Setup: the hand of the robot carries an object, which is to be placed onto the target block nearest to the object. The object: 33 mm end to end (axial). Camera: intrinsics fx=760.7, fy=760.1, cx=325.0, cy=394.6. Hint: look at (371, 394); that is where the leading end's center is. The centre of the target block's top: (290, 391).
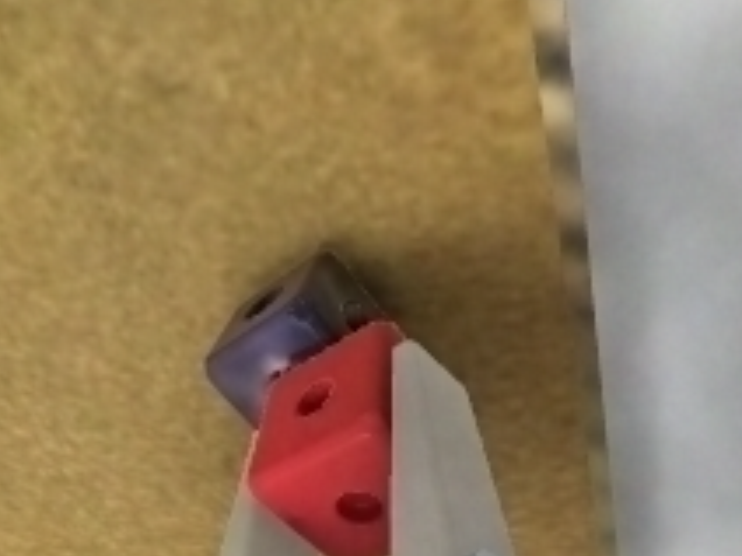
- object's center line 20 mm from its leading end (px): (364, 459)
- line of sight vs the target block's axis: 37°
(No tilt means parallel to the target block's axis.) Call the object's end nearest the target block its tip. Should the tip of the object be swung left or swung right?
It should be swung right.
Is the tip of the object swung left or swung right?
It's swung left.
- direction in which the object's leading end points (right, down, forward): [0.11, -0.66, 0.75]
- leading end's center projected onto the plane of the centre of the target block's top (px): (374, 383)
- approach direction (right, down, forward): [0.20, -0.56, 0.81]
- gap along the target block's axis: 4.7 mm
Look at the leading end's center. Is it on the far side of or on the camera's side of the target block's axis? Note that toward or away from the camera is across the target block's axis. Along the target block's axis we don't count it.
camera's side
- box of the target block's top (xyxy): [195, 305, 387, 465]
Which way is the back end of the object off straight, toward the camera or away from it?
Away from the camera, by 5°.
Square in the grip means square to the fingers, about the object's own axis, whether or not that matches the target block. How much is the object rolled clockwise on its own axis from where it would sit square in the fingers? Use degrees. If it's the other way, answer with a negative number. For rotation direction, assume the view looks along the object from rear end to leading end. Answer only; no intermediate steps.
2
